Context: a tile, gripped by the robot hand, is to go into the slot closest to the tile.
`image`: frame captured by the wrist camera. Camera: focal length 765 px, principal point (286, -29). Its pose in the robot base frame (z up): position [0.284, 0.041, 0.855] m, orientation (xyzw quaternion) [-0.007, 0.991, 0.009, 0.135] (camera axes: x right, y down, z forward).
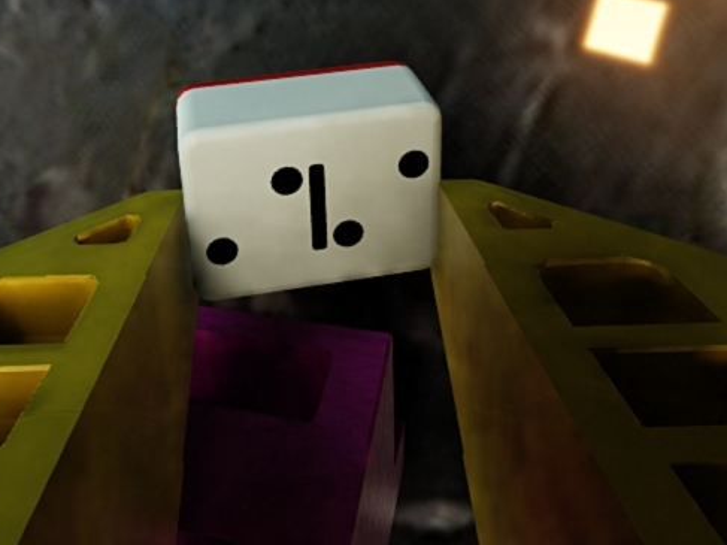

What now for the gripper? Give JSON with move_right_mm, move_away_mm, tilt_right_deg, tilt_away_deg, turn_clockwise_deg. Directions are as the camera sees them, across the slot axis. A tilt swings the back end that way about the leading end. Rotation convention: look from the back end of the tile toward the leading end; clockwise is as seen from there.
{"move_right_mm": -12.1, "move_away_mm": 14.3, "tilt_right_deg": 1, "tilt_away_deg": 5, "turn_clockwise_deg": 24}
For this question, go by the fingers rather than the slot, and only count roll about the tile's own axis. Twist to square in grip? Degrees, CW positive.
+9°
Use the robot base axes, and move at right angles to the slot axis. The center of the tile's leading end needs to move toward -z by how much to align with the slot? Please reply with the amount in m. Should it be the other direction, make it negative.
+0.0094
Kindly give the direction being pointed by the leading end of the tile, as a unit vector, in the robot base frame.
[0.02, 0.96, -0.29]
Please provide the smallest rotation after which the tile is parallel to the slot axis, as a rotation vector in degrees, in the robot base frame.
[5, 0, 1]
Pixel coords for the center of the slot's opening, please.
(227, 368)
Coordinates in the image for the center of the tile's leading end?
(311, 252)
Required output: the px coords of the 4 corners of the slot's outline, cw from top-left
(155, 322), (335, 350), (314, 422), (114, 386)
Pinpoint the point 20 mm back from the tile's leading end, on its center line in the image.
(304, 106)
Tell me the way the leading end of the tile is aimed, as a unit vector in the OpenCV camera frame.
[0.05, 0.95, 0.30]
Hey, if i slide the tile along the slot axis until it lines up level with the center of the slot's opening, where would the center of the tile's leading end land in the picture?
(319, 439)
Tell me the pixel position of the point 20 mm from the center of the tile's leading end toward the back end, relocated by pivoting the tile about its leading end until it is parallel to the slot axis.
(305, 99)
